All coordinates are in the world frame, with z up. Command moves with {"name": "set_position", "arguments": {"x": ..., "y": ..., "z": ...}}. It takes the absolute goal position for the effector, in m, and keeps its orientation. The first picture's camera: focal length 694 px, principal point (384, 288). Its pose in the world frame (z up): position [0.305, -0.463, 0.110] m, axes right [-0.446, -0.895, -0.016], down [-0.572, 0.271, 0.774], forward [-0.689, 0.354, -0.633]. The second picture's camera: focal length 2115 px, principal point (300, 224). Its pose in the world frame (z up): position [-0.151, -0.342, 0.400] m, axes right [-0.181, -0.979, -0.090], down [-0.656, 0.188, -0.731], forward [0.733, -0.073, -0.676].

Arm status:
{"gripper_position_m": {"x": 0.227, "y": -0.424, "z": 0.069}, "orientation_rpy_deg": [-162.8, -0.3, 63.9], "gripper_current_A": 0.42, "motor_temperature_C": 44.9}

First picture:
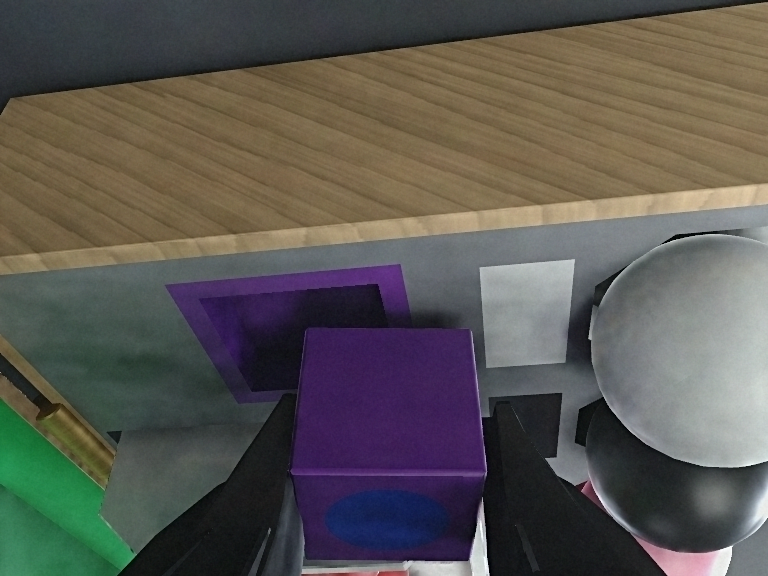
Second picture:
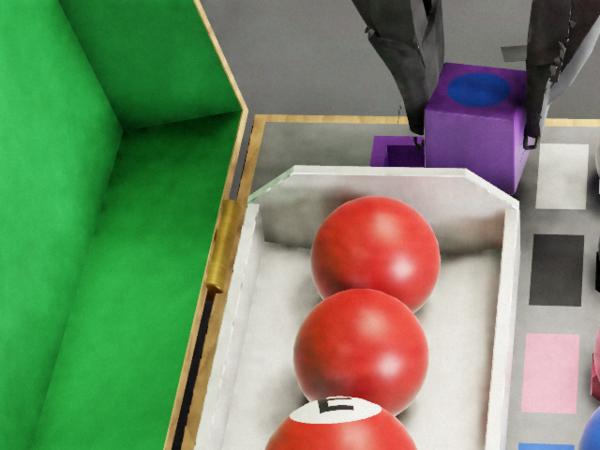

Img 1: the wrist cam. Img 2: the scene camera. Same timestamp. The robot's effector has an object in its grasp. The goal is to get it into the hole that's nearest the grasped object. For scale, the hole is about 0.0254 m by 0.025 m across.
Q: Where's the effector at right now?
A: {"x": 0.227, "y": -0.424, "z": 0.069}

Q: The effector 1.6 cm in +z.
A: {"name": "set_position", "arguments": {"x": 0.227, "y": -0.424, "z": 0.085}}

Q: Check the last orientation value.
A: [-162.8, -0.3, 63.9]
